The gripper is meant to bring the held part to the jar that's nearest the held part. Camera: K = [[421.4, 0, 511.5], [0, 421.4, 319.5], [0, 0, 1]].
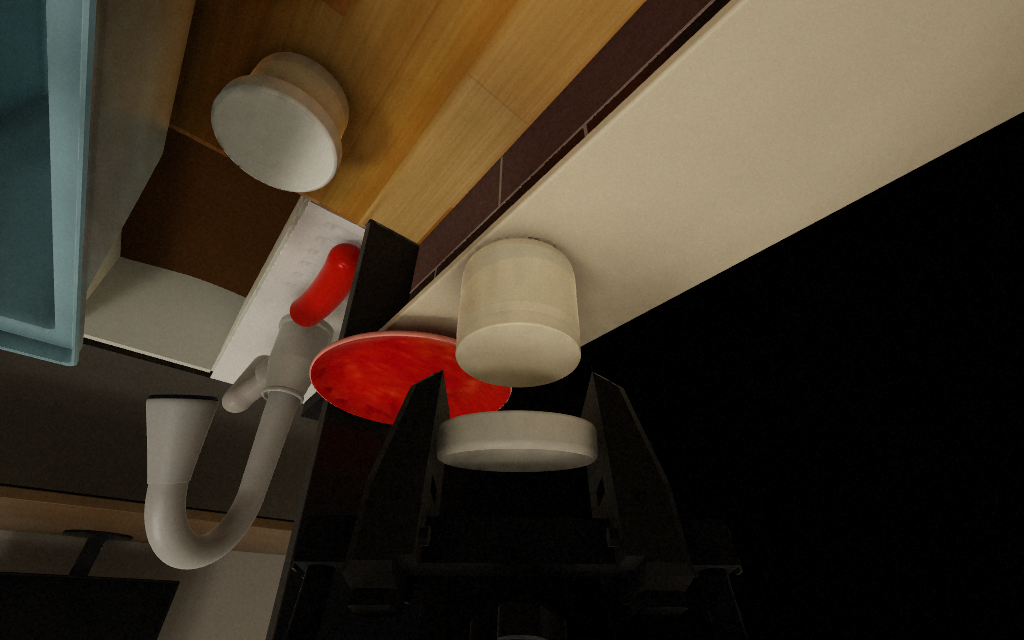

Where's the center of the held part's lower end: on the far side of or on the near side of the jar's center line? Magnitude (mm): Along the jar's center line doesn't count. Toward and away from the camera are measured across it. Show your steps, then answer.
Leading end at (517, 430), jar at (518, 359)
Gap along the axis ≈ 21.7 mm
Pushed straight on, it lands at (517, 364)
Its miss has a component of 4.8 px to the far side
Scale that way ≈ 1.58 px/mm
Offset = 4.8 / 1.58 = 3.0 mm
Answer: Far side, 3.0 mm
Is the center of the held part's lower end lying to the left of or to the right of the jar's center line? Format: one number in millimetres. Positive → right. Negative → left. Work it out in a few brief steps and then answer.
Leading end at (517, 430), jar at (518, 359)
Gap along the axis ≈ 21.7 mm
Pushed straight on, it lands at (517, 364)
Its miss has a component of 0.5 px left
Scale that way ≈ 3.16 px/mm
Offset = 0.5 / 3.16 = 0.2 mm
Answer: -0.2
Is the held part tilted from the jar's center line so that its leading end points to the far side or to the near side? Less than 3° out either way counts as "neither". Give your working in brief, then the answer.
If it were straight, the held part would be seen about 69° from end-on
It's seen about 78° from end-on
Its rear end leans 78 - 69 = 9° to the far side, so its leading end points to the near side
Answer: Near side
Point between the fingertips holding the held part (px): (516, 394)
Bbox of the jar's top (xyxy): [456, 324, 581, 387]
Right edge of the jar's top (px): (581, 360)
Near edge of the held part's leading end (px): (517, 410)
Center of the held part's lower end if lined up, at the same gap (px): (517, 426)
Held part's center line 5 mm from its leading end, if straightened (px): (516, 447)
